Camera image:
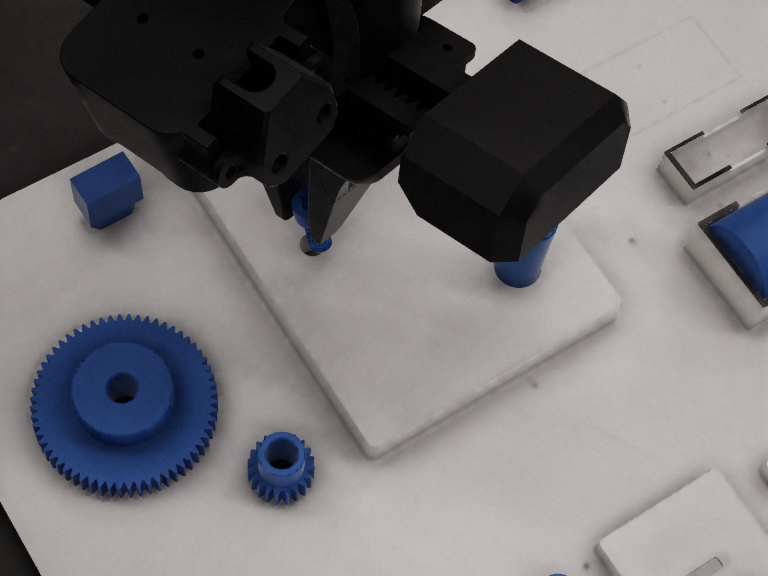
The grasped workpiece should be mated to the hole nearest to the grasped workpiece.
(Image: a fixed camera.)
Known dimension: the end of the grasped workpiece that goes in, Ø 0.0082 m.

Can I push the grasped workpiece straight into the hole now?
Not yet. Tilt the grasped workpiece's top 10° right and 3° closer to the camera, pivoting on its bottom. Shift the grasped workpiece 2.9 mm left. Then slide it straight in.
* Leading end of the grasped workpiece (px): (320, 243)
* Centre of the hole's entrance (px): (312, 244)
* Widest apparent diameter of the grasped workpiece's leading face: 23 px
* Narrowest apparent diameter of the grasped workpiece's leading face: 20 px
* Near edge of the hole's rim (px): (311, 255)
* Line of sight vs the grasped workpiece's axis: 31°
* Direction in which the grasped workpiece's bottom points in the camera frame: [0.10, 0.47, 0.88]
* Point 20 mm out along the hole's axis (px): (314, 218)
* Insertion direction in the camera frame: [-0.08, 0.42, 0.90]
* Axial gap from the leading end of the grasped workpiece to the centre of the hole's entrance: 1.9 mm
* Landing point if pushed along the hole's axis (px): (320, 245)
